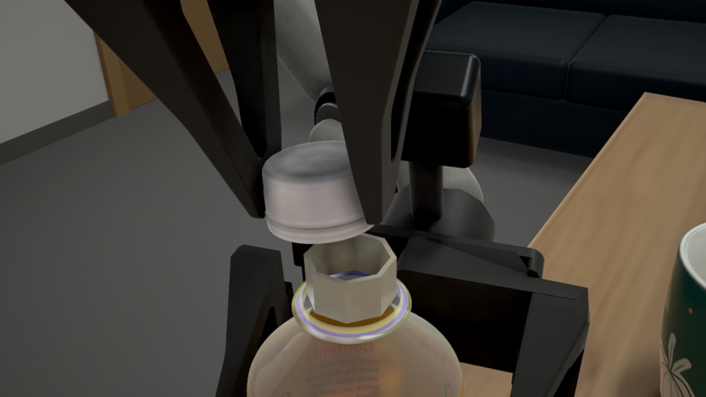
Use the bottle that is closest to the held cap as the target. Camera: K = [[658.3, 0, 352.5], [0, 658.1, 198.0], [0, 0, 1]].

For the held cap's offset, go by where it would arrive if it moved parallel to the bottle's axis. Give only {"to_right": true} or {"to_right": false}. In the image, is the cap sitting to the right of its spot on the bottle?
{"to_right": false}
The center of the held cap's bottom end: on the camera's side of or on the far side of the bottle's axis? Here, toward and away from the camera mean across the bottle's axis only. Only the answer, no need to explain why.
Far side
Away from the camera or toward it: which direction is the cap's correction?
Toward the camera.
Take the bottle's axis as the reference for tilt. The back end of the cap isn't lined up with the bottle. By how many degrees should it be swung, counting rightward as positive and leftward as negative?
+3°
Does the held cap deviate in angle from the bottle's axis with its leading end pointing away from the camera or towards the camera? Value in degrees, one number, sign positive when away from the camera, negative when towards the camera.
-6
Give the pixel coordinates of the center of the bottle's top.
(349, 255)
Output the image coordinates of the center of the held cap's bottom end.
(324, 216)
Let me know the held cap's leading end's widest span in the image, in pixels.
115 px
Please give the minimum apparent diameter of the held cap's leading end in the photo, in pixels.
50 px
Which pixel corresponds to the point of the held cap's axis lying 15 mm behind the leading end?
(318, 162)
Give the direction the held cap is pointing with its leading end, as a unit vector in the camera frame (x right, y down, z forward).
[0.09, 0.90, 0.42]
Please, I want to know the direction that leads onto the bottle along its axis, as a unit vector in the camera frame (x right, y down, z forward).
[0.03, 0.86, 0.50]
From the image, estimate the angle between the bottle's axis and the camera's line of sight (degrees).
55 deg
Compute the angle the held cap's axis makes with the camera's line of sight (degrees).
64 deg
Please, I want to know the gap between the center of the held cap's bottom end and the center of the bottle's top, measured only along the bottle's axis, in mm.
8.1 mm
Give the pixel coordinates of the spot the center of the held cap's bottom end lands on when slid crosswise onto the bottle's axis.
(348, 229)
